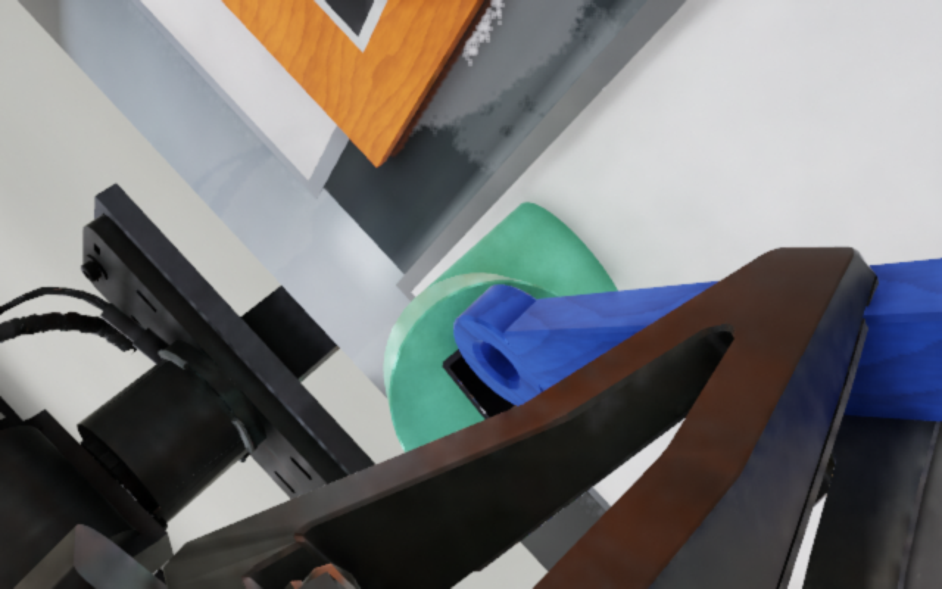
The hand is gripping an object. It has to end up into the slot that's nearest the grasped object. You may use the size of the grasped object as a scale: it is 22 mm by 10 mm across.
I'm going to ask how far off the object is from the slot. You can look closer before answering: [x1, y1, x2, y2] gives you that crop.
[330, 190, 660, 520]
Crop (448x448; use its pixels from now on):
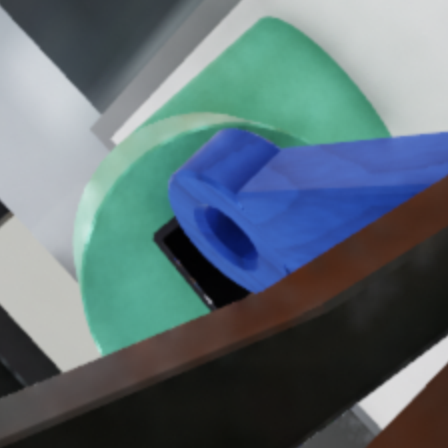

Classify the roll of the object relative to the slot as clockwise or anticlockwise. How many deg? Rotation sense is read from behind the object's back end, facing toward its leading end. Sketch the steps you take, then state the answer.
Across its leading end, its midline runs from [188, 183] to [231, 243]
Matched to the slot, that would run from [187, 184] to [232, 243]
So it's rolled about 1° clockwise
Answer: 1° clockwise

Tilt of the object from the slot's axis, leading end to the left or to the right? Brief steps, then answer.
Leading end at [210, 214]
30 mm back along its center line: [334, 212]
If it were straight, that would be at [247, 246]
The difference has a component of 91.5 px to the right
At about 8.3 px/mm, that's 91.5 / 8.3 = 11.0 mm
Its back end leans asin(11.0 / 30) = 22° that way, so its leading end points to the left
Answer: left

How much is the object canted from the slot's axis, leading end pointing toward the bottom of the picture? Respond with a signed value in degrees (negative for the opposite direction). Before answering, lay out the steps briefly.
Leading end at [210, 214]
30 mm back along its center line: [334, 212]
If it were straight, that would be at [247, 246]
The difference has a component of 29.4 px toward the top of the picture
At about 8.41 px/mm, that's 29.4 / 8.41 = 3.5 mm
Its back end leans asin(3.5 / 30) = 7° that way, so its leading end points toward the bottom of the picture
Answer: 7

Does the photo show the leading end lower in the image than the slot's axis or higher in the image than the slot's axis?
higher

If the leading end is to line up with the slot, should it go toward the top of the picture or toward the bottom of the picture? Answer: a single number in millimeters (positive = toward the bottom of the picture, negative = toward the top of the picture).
9.9

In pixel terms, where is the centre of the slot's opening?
[236, 277]

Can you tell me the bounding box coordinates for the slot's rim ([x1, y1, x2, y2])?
[159, 194, 312, 359]

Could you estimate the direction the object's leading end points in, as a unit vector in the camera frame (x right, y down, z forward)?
[-0.48, 0.06, 0.87]

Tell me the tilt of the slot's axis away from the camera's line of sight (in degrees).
14

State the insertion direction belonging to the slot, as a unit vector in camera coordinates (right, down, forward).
[-0.13, -0.06, 0.99]

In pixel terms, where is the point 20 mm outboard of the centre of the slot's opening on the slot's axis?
[262, 304]

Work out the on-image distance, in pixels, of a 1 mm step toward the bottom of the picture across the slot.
6.8

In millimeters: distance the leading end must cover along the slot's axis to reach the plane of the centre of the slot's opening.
Unclear when looking along the axis: probably 1 to 20 mm. A look from the side would settle it.

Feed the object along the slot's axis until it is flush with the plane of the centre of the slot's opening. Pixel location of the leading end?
[206, 210]
